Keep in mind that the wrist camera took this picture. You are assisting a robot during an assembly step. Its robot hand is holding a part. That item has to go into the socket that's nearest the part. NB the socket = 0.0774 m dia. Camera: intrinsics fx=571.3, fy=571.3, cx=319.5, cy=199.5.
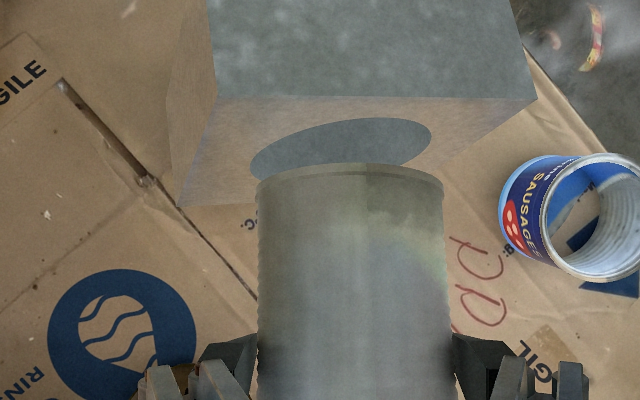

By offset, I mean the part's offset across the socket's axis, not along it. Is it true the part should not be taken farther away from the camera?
No
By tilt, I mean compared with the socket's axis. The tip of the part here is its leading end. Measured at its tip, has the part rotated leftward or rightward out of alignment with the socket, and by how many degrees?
Rightward, 9°
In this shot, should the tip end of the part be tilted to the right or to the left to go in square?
It should be tilted to the left.
